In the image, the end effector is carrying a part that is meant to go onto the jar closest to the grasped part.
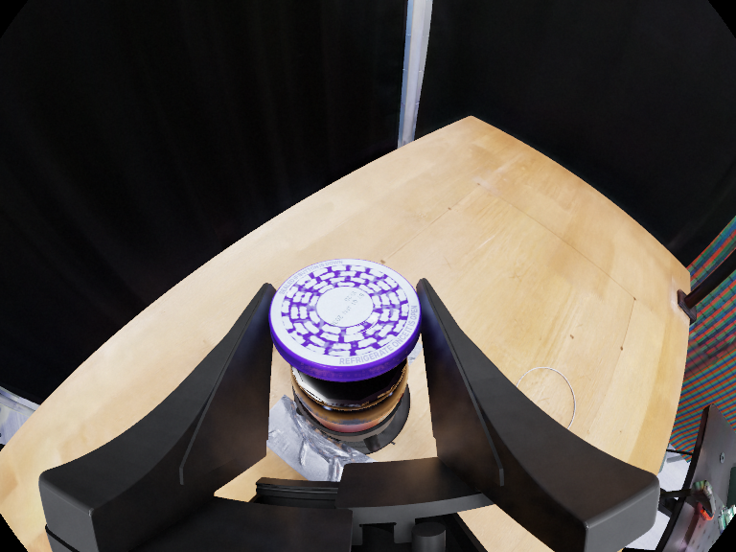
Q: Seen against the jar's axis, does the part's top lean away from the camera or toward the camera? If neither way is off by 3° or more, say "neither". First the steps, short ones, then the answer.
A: Leading end at [345, 316]
10 mm back along its center line: [344, 300]
If it were straight, that would be at [344, 305]
The difference has a component of 5.9 px away from the camera
At about 2.12 px/mm, that's 5.9 / 2.12 = 2.8 mm
Its top leans asin(2.8 / 10) = 16° that way, so its leading end points toward the camera
So: Away
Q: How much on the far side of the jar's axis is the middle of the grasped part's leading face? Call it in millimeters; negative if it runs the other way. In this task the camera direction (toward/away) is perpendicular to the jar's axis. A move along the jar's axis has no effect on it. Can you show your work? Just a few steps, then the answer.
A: Leading end at [345, 316], jar at [347, 345]
Gap along the axis ≈ 20.2 mm
Pushed straight on, it lands at [346, 334]
Its miss has a component of 10.2 px away from the camera
Scale that way ≈ 1.87 px/mm
Offset = 10.2 / 1.87 = 5.5 mm
So: 5.5
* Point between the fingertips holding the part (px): [342, 283]
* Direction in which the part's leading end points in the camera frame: [-0.02, 0.77, 0.64]
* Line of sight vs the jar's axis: 21°
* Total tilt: 16°
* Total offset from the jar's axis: 5.5 mm
